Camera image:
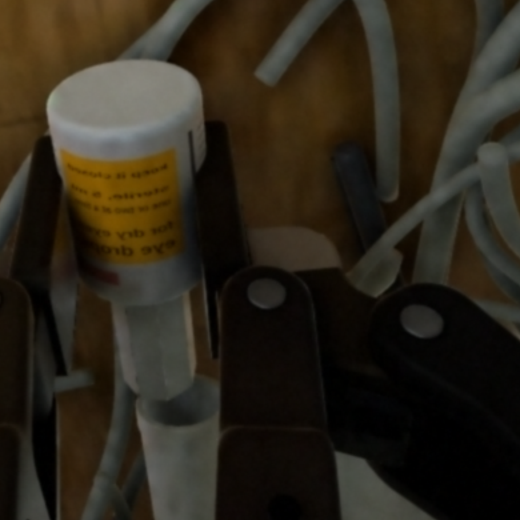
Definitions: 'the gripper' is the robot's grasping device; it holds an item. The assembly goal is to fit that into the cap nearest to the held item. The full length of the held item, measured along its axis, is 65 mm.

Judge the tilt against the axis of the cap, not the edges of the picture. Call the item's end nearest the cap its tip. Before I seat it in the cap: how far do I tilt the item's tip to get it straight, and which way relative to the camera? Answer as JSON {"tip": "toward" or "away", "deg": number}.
{"tip": "toward", "deg": 15}
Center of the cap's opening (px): (182, 400)
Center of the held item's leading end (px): (160, 371)
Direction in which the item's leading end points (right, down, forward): [0.10, 0.87, 0.47]
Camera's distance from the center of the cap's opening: 16.7 cm
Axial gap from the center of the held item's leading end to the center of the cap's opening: 7.4 mm
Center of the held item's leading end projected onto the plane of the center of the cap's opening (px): (163, 403)
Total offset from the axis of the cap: 3.9 mm
